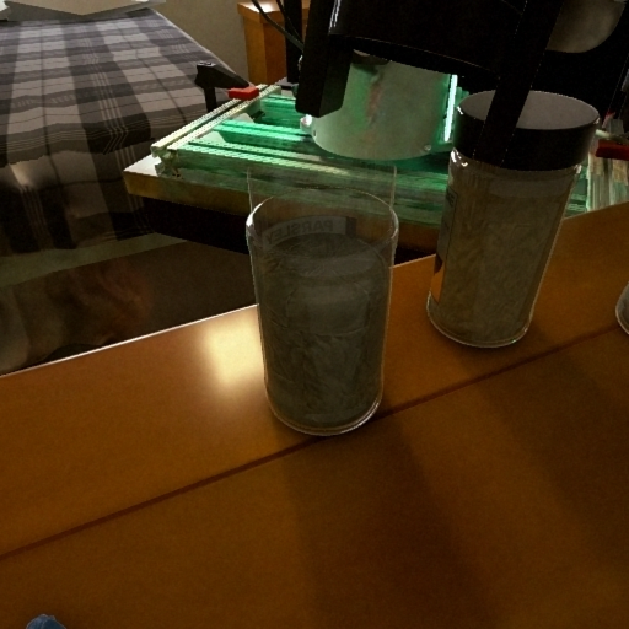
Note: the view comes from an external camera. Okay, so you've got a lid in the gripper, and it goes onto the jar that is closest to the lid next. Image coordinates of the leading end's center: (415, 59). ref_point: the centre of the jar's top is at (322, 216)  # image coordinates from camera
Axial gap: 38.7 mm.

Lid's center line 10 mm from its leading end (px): (427, 13)
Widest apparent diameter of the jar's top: 153 px
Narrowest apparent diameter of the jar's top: 73 px
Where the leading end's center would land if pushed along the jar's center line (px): (400, 203)
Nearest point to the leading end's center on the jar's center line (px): (320, 68)

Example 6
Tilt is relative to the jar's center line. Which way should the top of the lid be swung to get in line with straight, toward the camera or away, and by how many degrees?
Toward the camera, 16.1°

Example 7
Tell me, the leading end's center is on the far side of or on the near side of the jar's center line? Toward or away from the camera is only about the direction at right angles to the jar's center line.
Far side

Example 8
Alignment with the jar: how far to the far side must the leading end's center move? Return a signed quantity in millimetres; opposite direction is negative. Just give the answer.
-9.8
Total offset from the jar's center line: 24.7 mm
